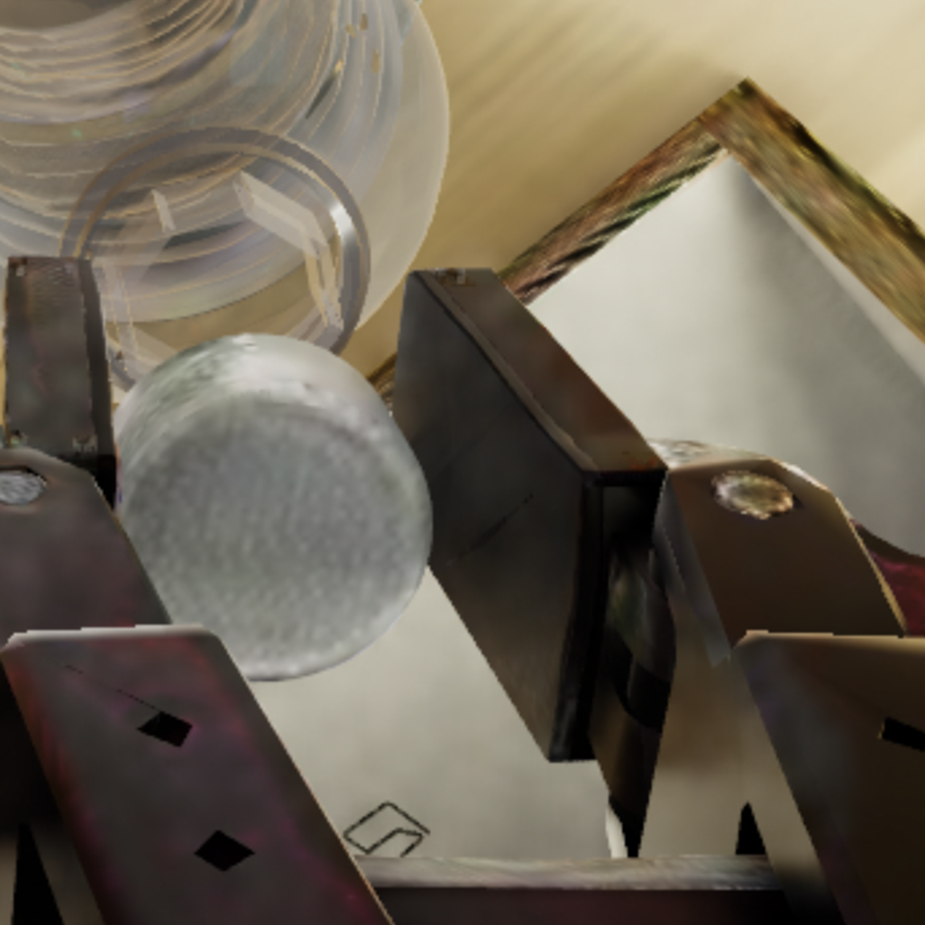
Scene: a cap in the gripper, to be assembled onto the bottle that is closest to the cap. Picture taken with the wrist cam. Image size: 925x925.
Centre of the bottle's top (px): x=226, y=312
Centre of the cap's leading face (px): x=248, y=478
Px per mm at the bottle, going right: 11.2
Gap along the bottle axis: 17.5 mm
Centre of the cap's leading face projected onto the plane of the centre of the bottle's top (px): x=215, y=374
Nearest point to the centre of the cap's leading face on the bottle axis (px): x=260, y=411
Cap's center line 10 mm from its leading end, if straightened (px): x=269, y=548
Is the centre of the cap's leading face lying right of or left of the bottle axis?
Left
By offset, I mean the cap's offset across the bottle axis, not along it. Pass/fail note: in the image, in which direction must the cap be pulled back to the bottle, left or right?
Right
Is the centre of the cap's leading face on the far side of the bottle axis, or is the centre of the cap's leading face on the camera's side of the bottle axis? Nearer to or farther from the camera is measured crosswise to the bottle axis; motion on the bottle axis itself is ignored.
Far side
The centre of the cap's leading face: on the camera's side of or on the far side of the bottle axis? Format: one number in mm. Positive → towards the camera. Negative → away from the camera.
-5.7
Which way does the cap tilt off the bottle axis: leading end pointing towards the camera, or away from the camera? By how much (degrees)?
1 deg away
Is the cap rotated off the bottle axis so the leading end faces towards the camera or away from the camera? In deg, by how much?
1 deg away
